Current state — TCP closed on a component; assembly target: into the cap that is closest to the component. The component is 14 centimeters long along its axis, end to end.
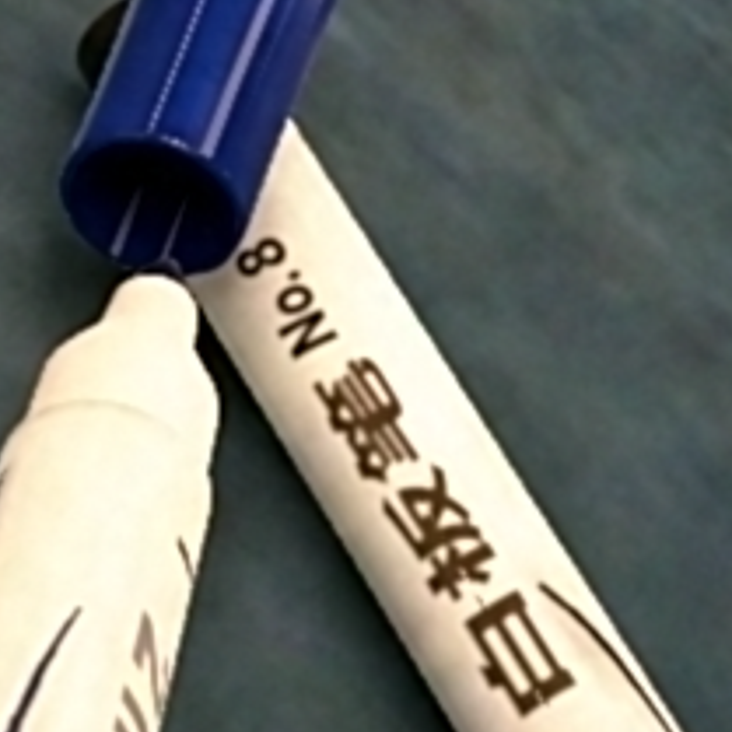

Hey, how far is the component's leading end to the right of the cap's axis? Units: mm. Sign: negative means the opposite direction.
2.7
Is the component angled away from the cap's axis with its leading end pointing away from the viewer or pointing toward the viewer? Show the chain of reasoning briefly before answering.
If it were straight, the component would be seen about 47° from end-on
It's seen about 36° from end-on
Its back end leans 47 - 36 = 11° toward the viewer, so its leading end points away from the viewer
Answer: away
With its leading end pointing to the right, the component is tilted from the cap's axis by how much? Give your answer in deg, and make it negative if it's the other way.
-3
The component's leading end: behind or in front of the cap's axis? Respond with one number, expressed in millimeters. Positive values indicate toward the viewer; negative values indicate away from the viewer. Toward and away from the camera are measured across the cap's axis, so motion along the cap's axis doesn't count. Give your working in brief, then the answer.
Leading end at (166, 266), cap at (151, 208)
Gap along the axis ≈ 2.5 mm
Pushed straight in, it lands at (175, 243)
Its miss has a component of 24.2 px away from the viewer
Scale that way ≈ 9.09 px/mm
Offset = 24.2 / 9.09 = 2.7 mm
Answer: -2.7
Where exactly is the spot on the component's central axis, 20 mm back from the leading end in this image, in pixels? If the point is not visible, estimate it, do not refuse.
(120, 428)
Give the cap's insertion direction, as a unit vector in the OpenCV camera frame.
[0.25, -0.61, 0.75]
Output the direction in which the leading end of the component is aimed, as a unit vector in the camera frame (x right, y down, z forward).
[0.15, -0.47, 0.87]
